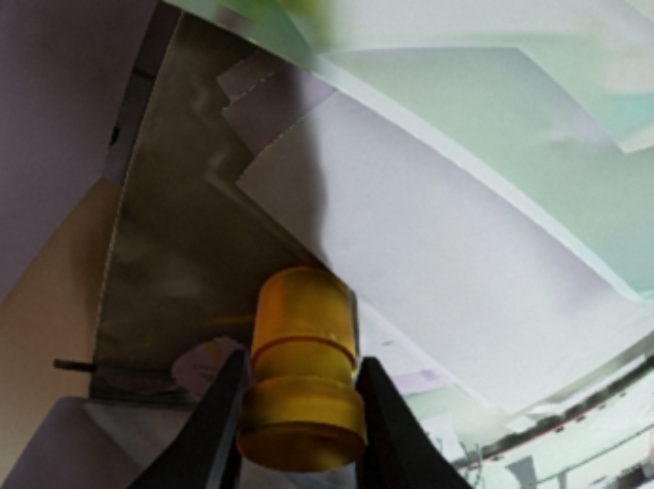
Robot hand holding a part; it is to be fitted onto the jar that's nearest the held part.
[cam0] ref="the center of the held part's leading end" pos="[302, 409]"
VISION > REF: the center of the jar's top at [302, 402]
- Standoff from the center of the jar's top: 3.1 mm
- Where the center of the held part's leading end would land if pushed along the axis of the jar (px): [302, 398]
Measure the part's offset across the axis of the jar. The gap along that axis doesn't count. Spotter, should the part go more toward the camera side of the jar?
No
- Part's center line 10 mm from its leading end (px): [301, 447]
